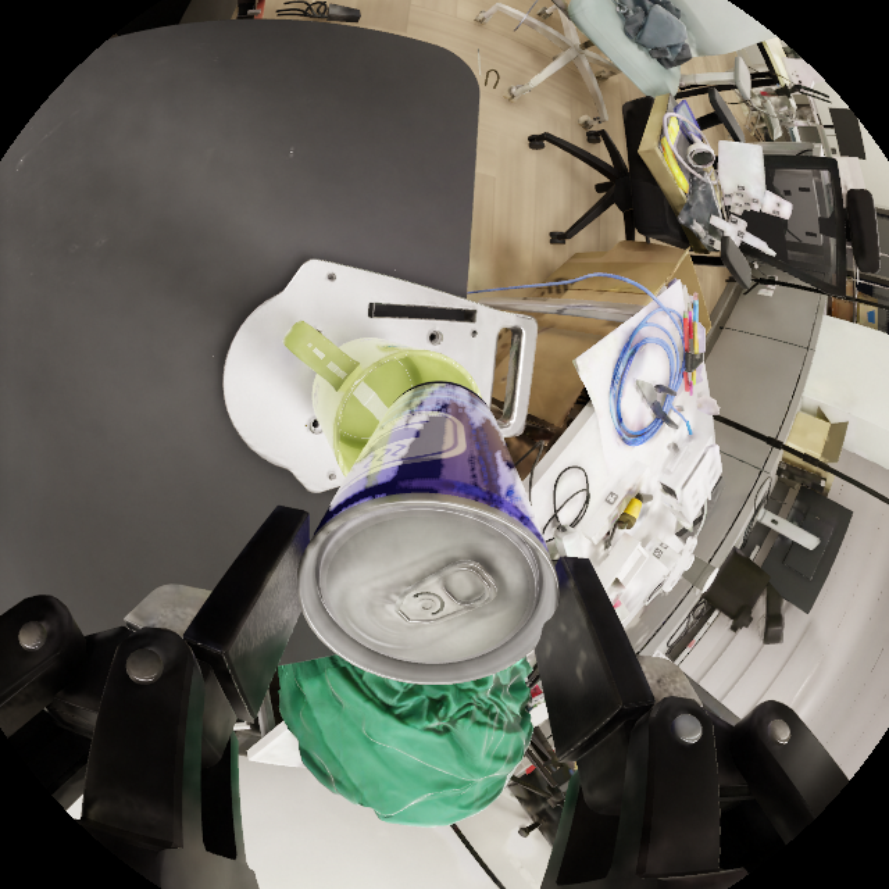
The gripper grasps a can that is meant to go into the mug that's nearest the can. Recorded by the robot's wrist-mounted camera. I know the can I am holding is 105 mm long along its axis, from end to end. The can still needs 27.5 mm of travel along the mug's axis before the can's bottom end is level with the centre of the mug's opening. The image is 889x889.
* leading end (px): [439, 437]
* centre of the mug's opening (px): [415, 432]
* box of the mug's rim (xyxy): [339, 356, 480, 501]
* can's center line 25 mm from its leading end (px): [437, 459]
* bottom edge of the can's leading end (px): [439, 489]
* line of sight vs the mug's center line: 30°
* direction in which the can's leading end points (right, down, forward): [0.01, -0.34, 0.94]
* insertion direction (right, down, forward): [-0.45, -0.34, 0.83]
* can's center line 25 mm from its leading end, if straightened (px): [467, 458]
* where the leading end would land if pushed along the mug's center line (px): [416, 420]
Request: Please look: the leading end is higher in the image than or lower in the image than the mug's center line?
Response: higher
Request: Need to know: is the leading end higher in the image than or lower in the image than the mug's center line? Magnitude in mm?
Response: 6.8 mm higher
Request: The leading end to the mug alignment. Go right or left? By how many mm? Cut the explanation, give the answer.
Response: 0.4 mm left
